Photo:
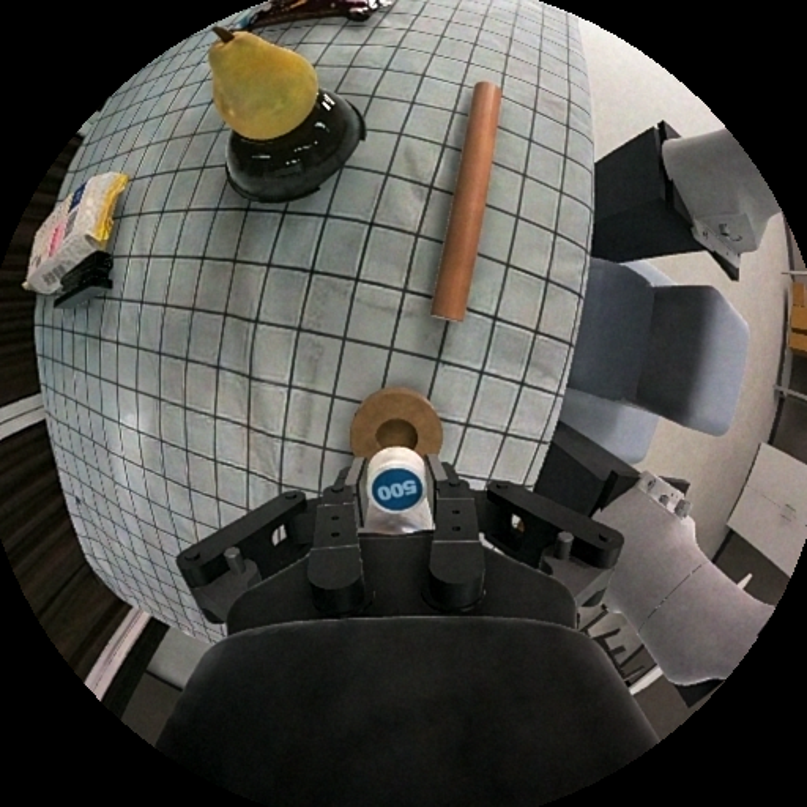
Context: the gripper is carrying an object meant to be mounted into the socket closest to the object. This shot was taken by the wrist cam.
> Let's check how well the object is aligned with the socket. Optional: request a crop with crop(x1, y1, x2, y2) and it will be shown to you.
crop(320, 340, 480, 500)
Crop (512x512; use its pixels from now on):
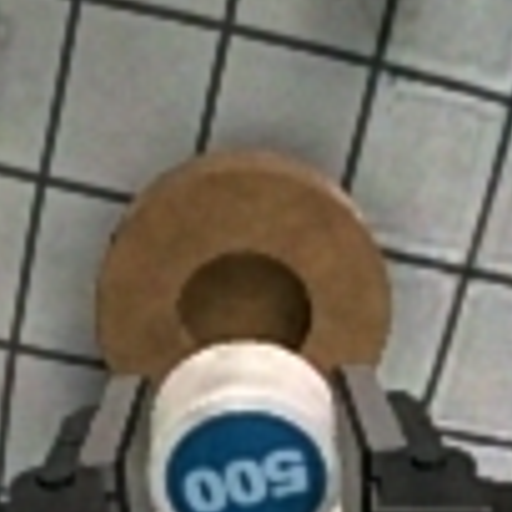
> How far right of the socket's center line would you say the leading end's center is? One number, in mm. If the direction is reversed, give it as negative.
-1.3
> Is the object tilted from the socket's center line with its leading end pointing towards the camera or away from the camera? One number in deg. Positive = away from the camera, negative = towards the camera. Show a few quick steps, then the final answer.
Leading end at [244, 427]
10 mm back along its center line: [245, 458]
If it were straight, that would be at [245, 457]
The difference has a component of 0.3 px away from the camera
At about 5.42 px/mm, that's 0.3 / 5.42 = 0.1 mm
Its tail end leans asin(0.1 / 10) = 1° that way, so its leading end points towards the camera
Answer: -1
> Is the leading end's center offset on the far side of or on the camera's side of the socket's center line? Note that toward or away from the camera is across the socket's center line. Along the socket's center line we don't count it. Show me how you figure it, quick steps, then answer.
Leading end at [244, 427], socket at [244, 316]
Gap along the axis ≈ 70.2 mm
Pushed straight in, it lands at [236, 283]
Its miss has a component of 33.3 px towards the camera
Scale that way ≈ 3.93 px/mm
Offset = 33.3 / 3.93 = 8.5 mm
Answer: camera's side
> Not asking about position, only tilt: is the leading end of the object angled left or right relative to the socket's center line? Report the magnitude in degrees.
0°
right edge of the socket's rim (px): [312, 312]
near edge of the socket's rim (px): [240, 250]
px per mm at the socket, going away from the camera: 3.9
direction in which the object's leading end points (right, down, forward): [-0.04, -0.27, 0.96]
